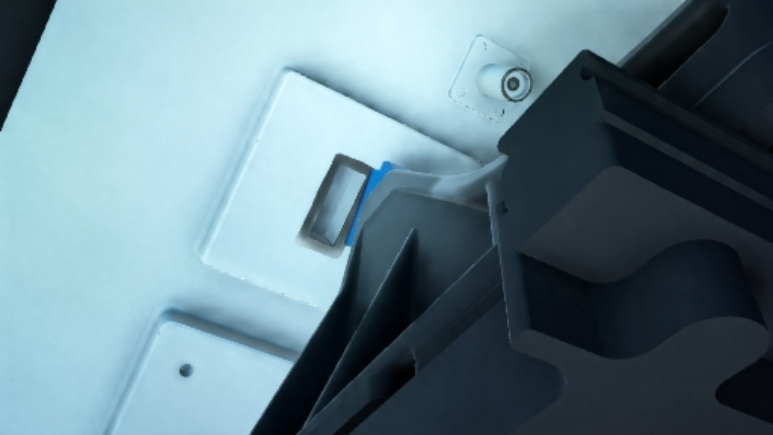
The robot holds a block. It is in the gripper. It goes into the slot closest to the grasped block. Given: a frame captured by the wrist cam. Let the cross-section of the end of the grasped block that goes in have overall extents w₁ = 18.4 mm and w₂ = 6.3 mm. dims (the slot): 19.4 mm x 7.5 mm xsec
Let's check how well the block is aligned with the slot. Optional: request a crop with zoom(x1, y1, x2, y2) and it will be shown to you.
zoom(270, 110, 430, 270)
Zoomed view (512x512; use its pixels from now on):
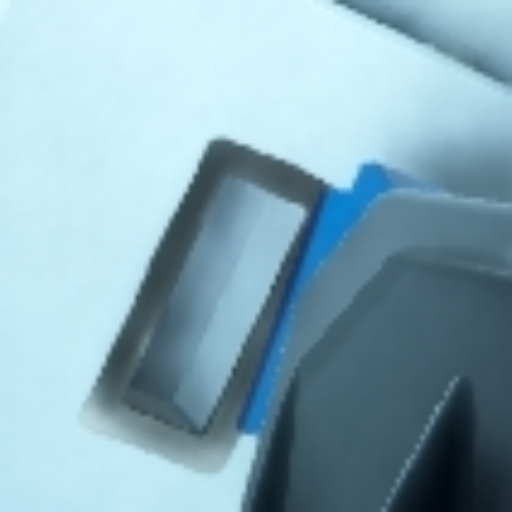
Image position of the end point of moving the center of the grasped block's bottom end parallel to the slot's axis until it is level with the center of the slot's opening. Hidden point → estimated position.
[270, 288]
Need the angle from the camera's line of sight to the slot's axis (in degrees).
19
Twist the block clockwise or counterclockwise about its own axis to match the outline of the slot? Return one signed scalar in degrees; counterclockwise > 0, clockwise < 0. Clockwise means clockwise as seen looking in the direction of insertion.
-2
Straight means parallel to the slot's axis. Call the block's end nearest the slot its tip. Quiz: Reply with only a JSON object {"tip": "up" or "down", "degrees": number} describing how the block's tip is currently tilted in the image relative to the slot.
{"tip": "down", "degrees": 10}
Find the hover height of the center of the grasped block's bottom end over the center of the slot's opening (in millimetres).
12.0
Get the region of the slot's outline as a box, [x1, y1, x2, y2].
[118, 172, 312, 439]
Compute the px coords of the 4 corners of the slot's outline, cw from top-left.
[227, 172], [312, 211], [204, 439], [118, 404]
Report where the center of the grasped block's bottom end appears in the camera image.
[316, 323]
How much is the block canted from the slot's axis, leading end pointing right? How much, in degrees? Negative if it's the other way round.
-5
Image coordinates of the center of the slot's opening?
[215, 307]
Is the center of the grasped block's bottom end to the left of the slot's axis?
no
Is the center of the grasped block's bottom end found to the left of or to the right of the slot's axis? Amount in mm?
4.4 mm right
